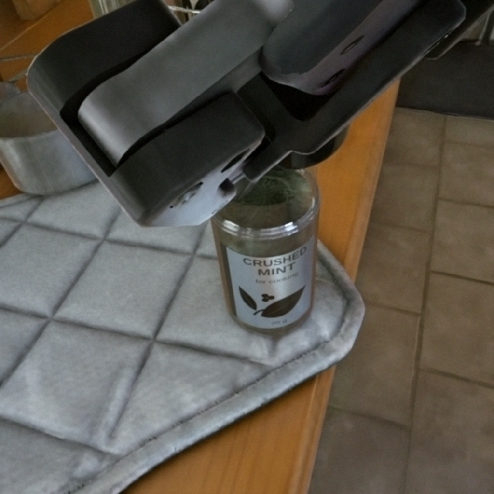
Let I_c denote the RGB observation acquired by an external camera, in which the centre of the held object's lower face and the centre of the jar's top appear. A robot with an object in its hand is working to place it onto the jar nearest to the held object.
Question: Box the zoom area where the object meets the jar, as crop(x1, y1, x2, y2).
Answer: crop(170, 10, 450, 290)
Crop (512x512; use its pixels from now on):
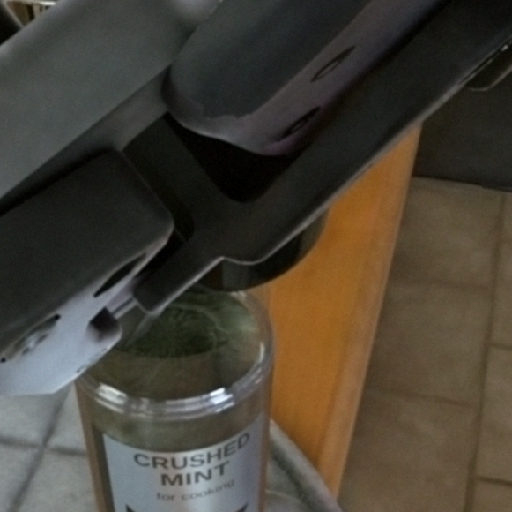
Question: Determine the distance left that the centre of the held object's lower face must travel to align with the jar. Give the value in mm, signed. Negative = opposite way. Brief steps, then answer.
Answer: Bottom at [210, 193], jar at [168, 291]
Gap along the axis ≈ 17.5 mm
Pushed straight on, it lands at [211, 267]
Its miss has a component of 43.5 px right
Scale that way ≈ 4.94 px/mm
Offset = 43.5 / 4.94 = 8.8 mm
Final answer: +8.8
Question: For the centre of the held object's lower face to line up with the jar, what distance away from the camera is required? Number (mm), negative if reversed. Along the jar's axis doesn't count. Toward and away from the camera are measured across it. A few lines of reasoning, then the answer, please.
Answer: Bottom at [210, 193], jar at [168, 291]
Gap along the axis ≈ 17.5 mm
Pushed straight on, it lands at [211, 267]
Its miss has a component of 22.1 px away from the camera
Scale that way ≈ 3.15 px/mm
Offset = 22.1 / 3.15 = 7.0 mm
Final answer: -7.0
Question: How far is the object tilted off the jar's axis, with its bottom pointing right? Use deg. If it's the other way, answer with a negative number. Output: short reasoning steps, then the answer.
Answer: Bottom at [210, 193]
10 mm back along its center line: [211, 156]
If it were straight, that would be at [209, 145]
The difference has a component of 1.7 px right
At about 5.59 px/mm, that's 1.7 / 5.59 = 0.3 mm
Its back end leans asin(0.3 / 10) = 2° that way, so its bottom points left
Final answer: -2
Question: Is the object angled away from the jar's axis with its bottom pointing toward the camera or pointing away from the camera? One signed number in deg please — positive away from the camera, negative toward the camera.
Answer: +18
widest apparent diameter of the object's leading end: 239 px
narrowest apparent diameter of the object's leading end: 192 px
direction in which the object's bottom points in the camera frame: [0.04, 0.39, 0.92]
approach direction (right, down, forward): [0.07, 0.65, 0.75]
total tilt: 18°
